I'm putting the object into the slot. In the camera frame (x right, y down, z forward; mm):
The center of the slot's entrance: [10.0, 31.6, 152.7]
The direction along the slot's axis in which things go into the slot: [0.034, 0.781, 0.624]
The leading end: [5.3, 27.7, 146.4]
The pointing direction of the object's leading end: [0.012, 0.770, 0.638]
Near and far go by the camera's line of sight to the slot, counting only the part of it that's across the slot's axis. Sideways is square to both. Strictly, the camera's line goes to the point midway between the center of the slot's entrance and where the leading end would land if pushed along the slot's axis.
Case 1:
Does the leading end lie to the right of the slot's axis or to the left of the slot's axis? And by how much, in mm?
4 mm left
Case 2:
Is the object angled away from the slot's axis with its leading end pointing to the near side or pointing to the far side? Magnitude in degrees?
1 deg to the far side
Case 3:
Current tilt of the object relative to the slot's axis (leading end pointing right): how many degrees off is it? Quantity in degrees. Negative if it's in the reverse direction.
-1
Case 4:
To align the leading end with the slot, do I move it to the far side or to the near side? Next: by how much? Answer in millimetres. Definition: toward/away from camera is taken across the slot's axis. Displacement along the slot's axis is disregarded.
3 mm to the far side
